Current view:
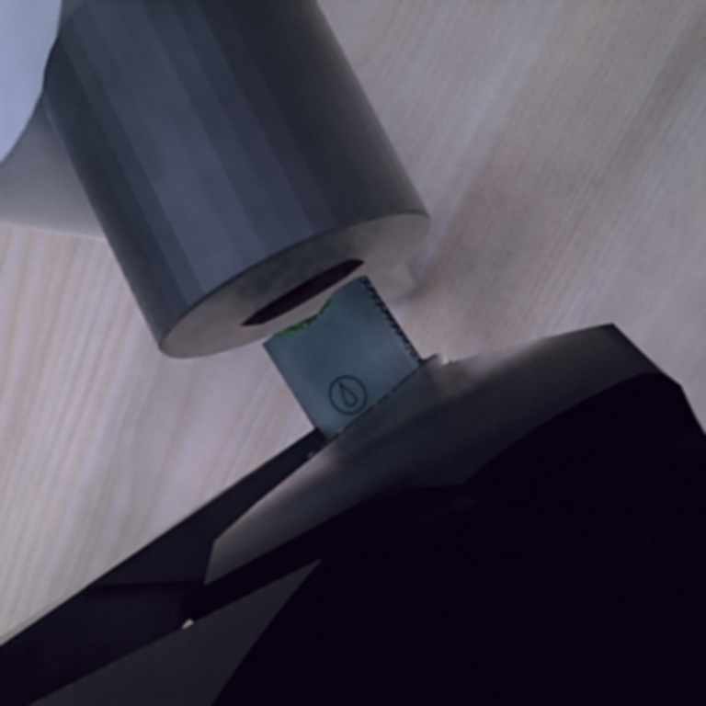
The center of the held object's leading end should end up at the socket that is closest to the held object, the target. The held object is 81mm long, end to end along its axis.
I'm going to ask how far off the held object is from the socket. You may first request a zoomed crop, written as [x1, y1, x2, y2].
[180, 230, 420, 470]
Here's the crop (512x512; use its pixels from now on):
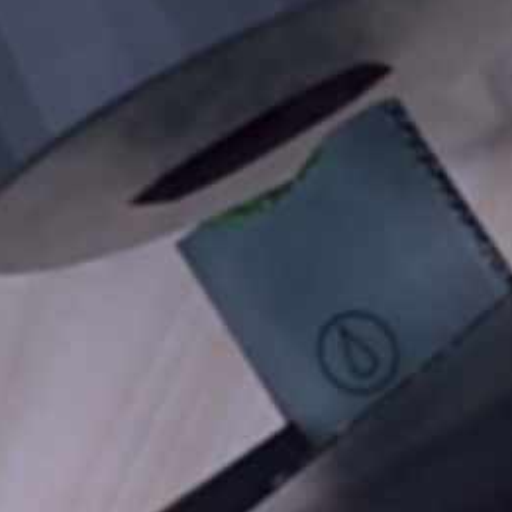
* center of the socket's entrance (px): (260, 137)
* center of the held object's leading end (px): (286, 171)
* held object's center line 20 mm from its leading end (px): (405, 357)
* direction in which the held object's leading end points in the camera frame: [-0.54, -0.84, 0.01]
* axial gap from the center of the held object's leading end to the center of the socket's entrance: 3.6 mm
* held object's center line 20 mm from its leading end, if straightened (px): (385, 369)
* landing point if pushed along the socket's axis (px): (268, 136)
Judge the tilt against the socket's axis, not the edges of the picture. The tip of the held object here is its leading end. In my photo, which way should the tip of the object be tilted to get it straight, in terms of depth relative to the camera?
Away from the camera
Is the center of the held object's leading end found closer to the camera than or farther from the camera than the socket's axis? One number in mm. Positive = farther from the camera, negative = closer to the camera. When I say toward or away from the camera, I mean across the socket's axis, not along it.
1.1
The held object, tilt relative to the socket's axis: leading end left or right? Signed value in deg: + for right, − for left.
-6
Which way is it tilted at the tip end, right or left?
left
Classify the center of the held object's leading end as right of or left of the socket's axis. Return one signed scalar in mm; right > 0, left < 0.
0.7
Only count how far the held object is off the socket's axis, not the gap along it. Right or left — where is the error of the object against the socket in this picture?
Right
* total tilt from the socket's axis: 7°
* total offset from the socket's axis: 1.3 mm
